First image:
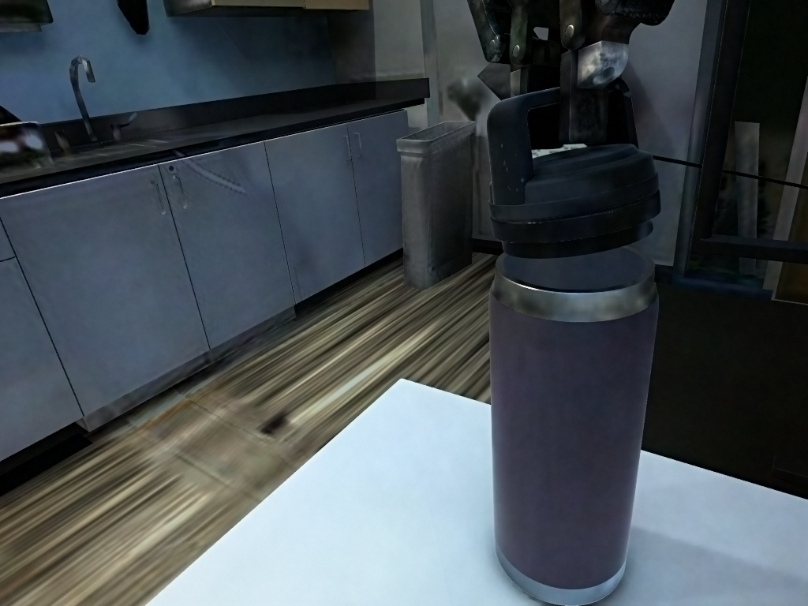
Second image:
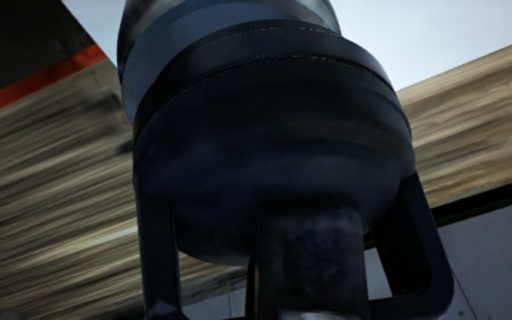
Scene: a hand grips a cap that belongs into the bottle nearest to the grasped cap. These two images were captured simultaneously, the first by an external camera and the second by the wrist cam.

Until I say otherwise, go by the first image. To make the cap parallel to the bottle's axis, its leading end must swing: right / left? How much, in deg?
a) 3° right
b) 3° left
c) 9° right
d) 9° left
d
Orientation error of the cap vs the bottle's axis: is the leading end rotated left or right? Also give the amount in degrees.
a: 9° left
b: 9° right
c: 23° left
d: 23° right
b
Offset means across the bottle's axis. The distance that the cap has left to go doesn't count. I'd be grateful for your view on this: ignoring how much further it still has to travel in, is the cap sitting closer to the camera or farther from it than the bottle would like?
closer
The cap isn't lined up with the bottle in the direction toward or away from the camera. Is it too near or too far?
Too near
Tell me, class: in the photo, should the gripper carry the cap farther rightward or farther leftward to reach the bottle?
It should carry it farther leftward.
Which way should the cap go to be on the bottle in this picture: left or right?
left
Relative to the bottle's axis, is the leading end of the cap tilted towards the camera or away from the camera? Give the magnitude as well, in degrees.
towards, 5°
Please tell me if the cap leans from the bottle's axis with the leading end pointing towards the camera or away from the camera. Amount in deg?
towards, 5°
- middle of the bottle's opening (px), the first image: (571, 262)
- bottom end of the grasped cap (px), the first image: (574, 237)
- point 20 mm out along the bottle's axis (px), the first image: (573, 224)
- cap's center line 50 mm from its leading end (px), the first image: (562, 132)
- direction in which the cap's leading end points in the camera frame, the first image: [0.21, 0.93, 0.29]
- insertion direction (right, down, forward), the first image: [0.09, 0.90, 0.42]
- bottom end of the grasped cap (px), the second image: (260, 113)
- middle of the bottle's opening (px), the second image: (237, 99)
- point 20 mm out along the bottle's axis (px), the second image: (242, 137)
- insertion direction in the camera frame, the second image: [-0.12, -0.70, 0.70]
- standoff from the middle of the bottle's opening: 16.3 mm
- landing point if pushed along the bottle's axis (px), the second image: (254, 83)
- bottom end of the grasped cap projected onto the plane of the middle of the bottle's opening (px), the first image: (573, 268)
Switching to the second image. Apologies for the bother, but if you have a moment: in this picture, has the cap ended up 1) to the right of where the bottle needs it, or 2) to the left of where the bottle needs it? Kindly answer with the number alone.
1
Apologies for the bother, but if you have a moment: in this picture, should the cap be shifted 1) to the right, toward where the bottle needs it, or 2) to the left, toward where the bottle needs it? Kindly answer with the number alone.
2
